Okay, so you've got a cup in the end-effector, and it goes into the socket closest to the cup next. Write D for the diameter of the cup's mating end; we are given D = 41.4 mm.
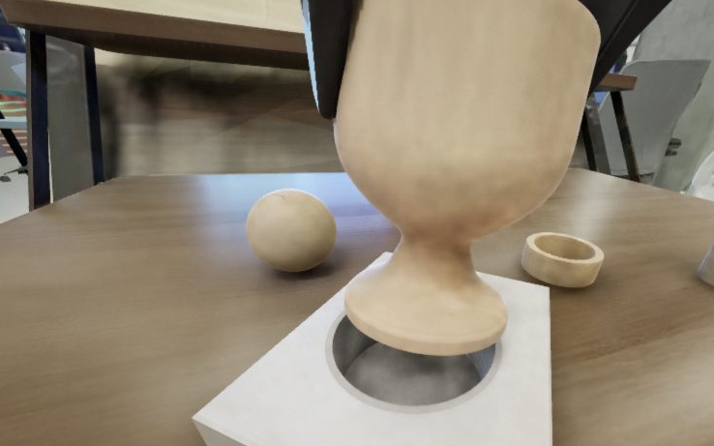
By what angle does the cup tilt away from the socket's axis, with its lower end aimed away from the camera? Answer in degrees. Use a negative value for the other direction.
-9

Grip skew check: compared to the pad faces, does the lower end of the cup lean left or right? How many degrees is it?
1° right

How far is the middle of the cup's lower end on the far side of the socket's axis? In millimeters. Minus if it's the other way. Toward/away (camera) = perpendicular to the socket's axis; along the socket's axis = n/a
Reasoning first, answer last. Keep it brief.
Lower end at (426, 305), socket at (415, 333)
Gap along the axis ≈ 10.2 mm
Pushed straight in, it lands at (424, 335)
Its miss has a component of 1.9 px closer to the camera
Scale that way ≈ 2.5 px/mm
Offset = 1.9 / 2.5 = 0.8 mm
So: -0.8

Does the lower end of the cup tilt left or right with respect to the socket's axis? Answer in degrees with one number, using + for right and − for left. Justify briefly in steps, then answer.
Lower end at (426, 305)
50 mm back along its center line: (460, 85)
If it were straight, that would be at (440, 75)
The difference has a component of 23.2 px right
At about 5.31 px/mm, that's 23.2 / 5.31 = 4.4 mm
Its upper end leans asin(4.4 / 50) = 5° that way, so its lower end points left
So: -5

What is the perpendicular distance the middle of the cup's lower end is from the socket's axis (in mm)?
2.6
